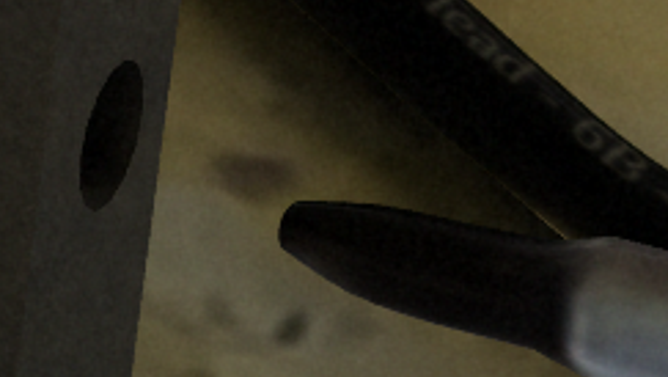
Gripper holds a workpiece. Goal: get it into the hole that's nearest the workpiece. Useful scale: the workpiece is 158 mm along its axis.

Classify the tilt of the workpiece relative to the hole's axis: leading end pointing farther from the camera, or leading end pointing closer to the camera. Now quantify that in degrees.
Farther, 0.7°

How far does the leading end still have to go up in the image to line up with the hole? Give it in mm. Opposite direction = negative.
2.7

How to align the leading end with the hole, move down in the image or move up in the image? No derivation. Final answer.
Up

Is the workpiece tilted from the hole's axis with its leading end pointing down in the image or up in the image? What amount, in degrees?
Up, 0.1°

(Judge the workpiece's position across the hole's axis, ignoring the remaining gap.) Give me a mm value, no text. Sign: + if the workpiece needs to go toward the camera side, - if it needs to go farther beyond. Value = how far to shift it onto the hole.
-1.6

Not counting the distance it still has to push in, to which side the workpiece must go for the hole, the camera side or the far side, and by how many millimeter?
To the far side, 1.6 mm.
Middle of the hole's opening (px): (111, 136)
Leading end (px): (285, 224)
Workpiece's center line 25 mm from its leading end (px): (614, 315)
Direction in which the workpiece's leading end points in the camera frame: [-0.92, -0.26, 0.30]
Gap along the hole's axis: 14.8 mm
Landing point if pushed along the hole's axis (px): (93, 172)
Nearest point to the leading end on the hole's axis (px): (302, 188)
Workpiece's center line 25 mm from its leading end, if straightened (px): (616, 315)
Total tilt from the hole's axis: 0.7°
